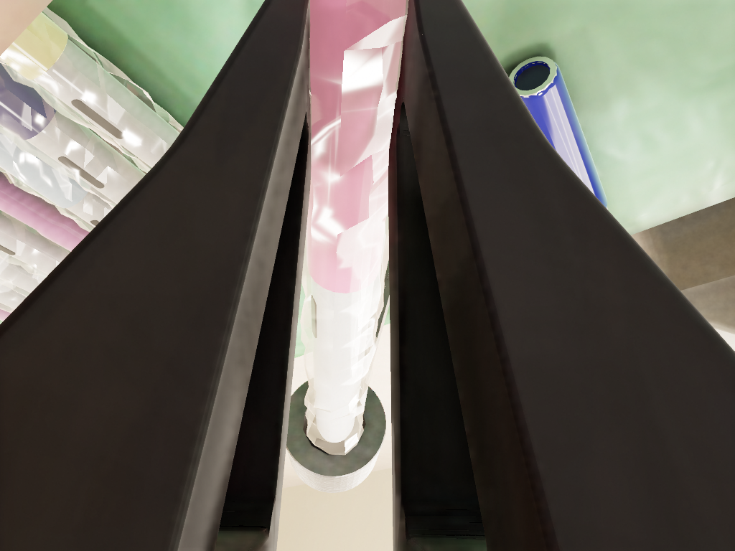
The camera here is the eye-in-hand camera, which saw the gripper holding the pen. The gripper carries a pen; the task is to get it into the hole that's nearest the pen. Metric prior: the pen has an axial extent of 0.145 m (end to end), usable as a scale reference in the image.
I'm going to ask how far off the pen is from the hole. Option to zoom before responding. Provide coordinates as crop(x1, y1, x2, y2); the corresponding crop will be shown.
crop(220, 290, 450, 520)
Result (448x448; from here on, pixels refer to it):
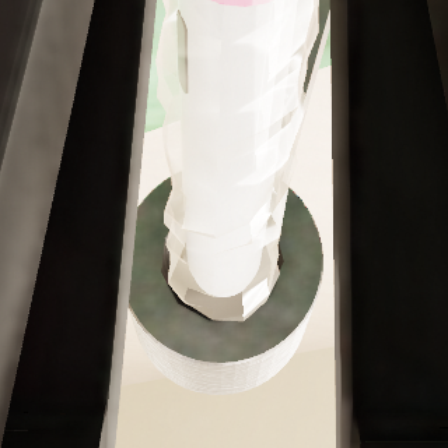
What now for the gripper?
Tilt the pen's rear end 8° toward the bottom of the picture, pivoting on its leading end. Shift the pen 2.8 mm toward the top of the picture. Then push it straight in.
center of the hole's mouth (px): [222, 258]
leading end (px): [223, 270]
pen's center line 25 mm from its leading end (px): [227, 200]
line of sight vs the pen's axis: 21°
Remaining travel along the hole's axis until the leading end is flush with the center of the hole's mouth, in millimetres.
Hard to tell from nearly end-on: roughly 0 to 17 mm. A side view would settle it.
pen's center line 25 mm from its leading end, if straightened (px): [225, 225]
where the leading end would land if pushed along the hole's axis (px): [223, 276]
